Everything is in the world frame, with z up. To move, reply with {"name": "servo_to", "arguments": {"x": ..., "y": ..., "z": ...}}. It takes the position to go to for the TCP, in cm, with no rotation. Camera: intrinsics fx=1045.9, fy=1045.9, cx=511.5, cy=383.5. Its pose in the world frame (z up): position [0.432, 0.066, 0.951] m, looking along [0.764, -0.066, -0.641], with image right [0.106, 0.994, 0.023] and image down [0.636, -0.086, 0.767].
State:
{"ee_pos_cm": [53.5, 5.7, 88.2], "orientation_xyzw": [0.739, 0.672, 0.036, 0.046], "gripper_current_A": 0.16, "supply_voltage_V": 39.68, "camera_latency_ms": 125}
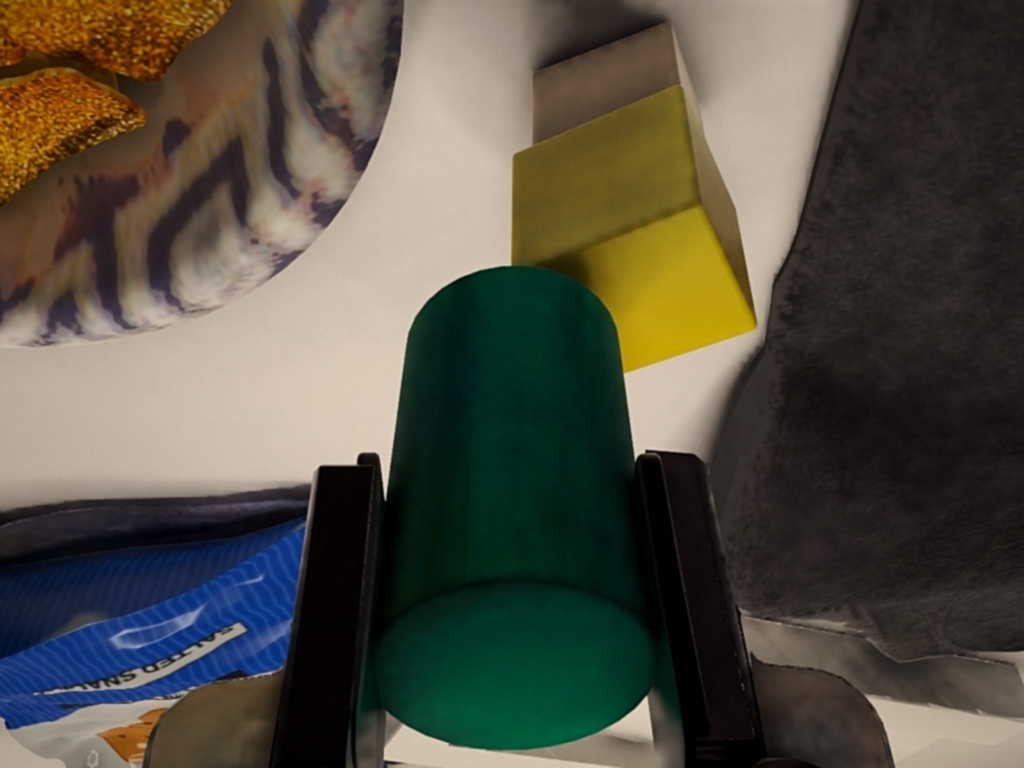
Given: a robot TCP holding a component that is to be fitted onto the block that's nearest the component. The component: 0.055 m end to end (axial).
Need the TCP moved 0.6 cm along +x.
{"name": "servo_to", "arguments": {"x": 54.1, "y": 5.7, "z": 88.2}}
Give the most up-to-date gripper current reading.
0.16 A
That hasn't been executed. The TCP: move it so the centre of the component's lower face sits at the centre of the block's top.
{"name": "servo_to", "arguments": {"x": 53.8, "y": 7.6, "z": 87.2}}
